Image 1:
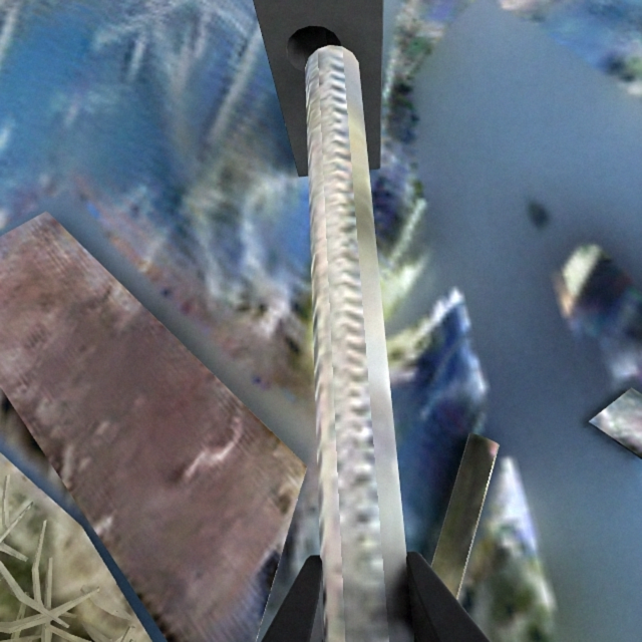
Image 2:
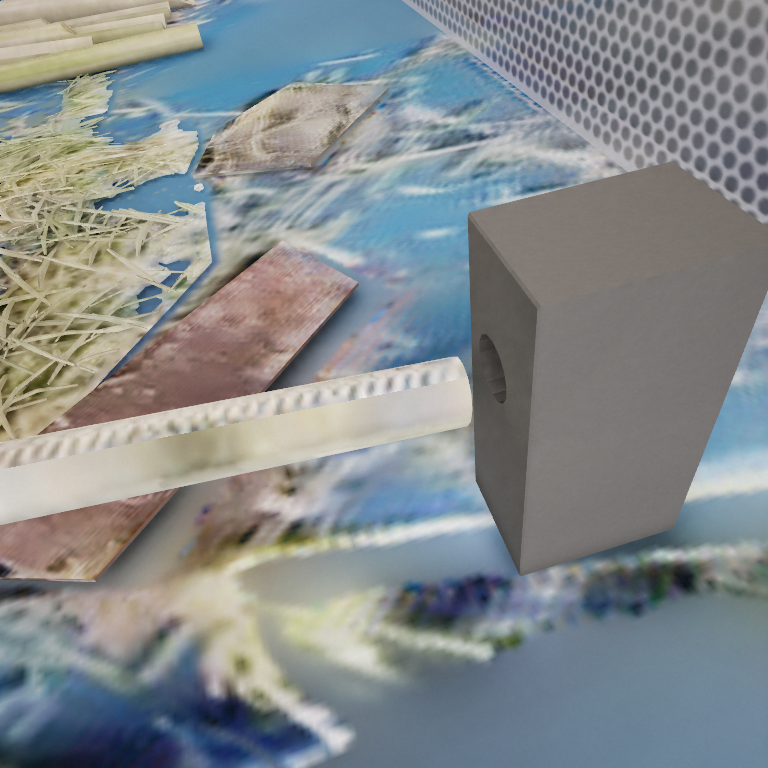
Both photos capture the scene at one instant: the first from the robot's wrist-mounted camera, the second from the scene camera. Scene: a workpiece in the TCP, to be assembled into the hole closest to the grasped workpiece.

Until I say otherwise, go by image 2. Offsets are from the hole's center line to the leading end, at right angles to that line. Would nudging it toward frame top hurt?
No

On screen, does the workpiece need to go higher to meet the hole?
Yes

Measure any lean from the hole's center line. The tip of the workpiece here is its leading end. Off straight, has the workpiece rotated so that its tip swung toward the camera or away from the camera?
Away from the camera

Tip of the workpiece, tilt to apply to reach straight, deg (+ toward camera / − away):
5°

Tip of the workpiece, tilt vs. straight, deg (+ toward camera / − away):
-5°

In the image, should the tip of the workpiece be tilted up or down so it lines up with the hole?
up

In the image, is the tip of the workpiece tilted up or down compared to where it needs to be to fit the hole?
down

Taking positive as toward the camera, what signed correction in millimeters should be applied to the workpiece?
-5 mm

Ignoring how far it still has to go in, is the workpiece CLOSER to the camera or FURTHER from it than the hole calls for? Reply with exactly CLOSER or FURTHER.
CLOSER

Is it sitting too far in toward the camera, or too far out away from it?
Too far in toward the camera
